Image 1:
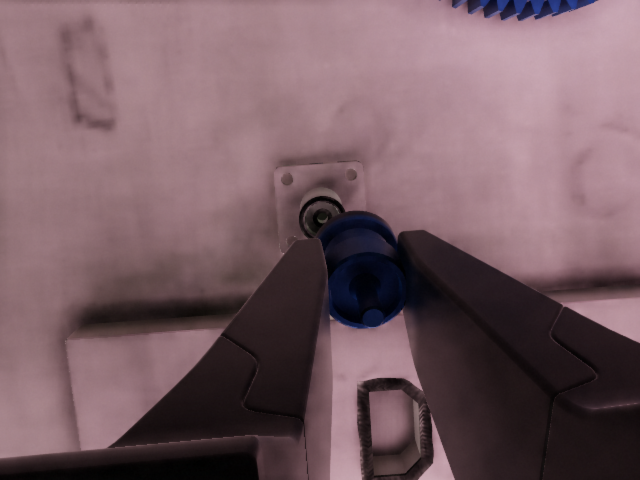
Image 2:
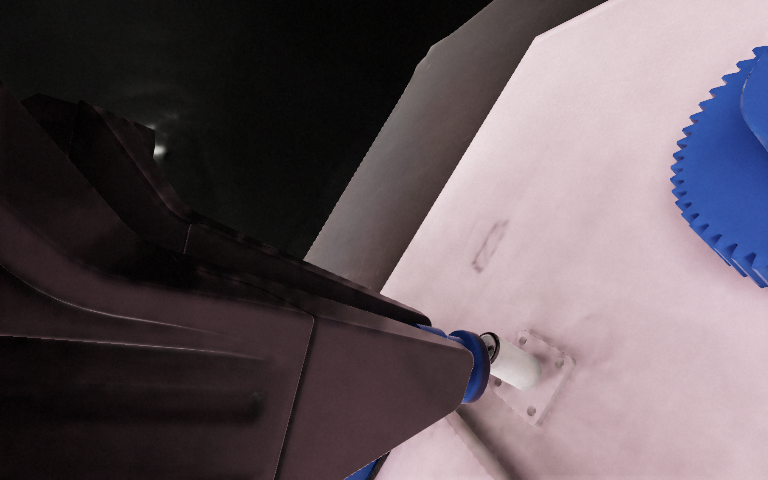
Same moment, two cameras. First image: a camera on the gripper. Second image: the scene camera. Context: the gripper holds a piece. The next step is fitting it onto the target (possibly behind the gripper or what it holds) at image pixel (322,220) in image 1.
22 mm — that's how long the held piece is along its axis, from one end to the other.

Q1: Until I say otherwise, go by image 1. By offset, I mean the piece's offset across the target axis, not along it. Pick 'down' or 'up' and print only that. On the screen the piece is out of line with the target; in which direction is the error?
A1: down

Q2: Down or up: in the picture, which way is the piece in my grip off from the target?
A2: down

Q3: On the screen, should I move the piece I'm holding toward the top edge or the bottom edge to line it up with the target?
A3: top

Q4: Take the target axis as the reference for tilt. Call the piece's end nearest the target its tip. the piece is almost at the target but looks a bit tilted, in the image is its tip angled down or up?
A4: its tip is angled up.

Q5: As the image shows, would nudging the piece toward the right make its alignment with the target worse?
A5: Yes

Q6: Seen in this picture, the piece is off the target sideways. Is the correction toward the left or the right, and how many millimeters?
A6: Toward the left, 5.2 mm

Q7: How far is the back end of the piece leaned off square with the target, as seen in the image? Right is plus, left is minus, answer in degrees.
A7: 3.3°
